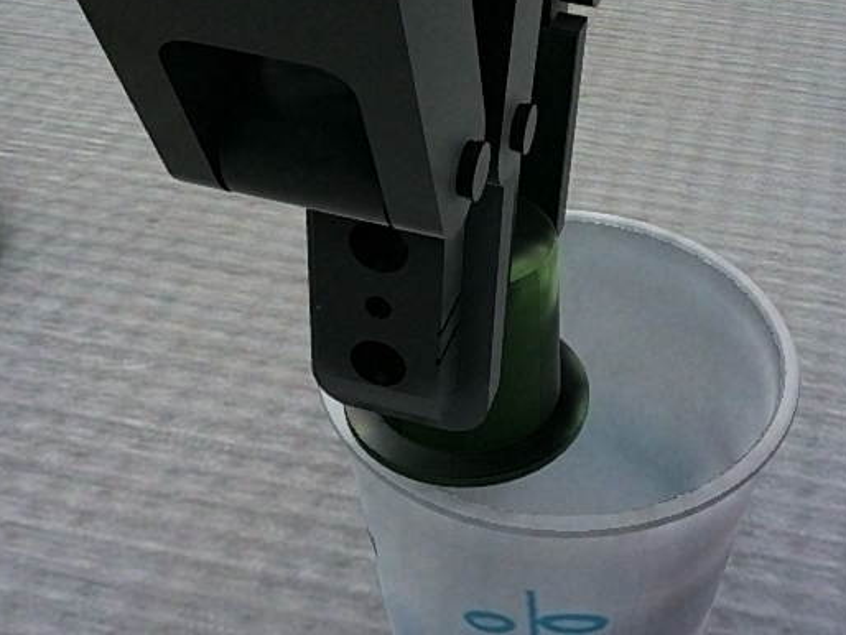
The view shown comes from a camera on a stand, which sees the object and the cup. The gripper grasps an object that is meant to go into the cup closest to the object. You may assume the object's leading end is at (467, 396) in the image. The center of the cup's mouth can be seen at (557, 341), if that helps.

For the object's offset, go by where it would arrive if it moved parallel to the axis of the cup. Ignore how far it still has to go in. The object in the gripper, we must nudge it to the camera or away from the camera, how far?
Away from the camera, 16.8 mm.
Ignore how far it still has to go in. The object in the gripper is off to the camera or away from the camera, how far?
To the camera, 16.8 mm.
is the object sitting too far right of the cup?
no
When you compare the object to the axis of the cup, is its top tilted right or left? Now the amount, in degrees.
Left, 0.4°
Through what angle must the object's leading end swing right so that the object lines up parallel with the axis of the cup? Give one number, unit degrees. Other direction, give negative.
-0.4
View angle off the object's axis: 46.6°
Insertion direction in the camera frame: [-0.04, 0.85, 0.53]
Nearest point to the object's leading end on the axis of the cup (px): (558, 321)
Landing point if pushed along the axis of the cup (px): (466, 416)
